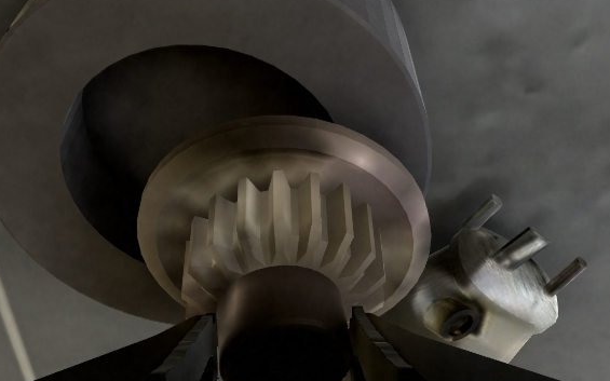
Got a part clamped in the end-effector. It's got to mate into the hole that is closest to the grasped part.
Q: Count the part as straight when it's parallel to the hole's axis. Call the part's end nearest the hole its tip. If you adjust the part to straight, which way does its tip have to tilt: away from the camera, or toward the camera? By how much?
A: Away from the camera, 4 degrees

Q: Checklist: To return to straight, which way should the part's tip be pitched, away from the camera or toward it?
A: The tip should be pitched 4° away from the camera.

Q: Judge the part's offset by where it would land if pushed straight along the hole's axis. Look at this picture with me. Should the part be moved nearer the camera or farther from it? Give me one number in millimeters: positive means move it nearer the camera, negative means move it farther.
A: +4.1 mm
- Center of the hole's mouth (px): (207, 175)
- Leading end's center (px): (286, 229)
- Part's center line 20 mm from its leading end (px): (285, 284)
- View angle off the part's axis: 44°
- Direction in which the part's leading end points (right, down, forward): [-0.04, -0.63, 0.77]
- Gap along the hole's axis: 16.5 mm
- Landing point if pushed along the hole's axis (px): (286, 193)
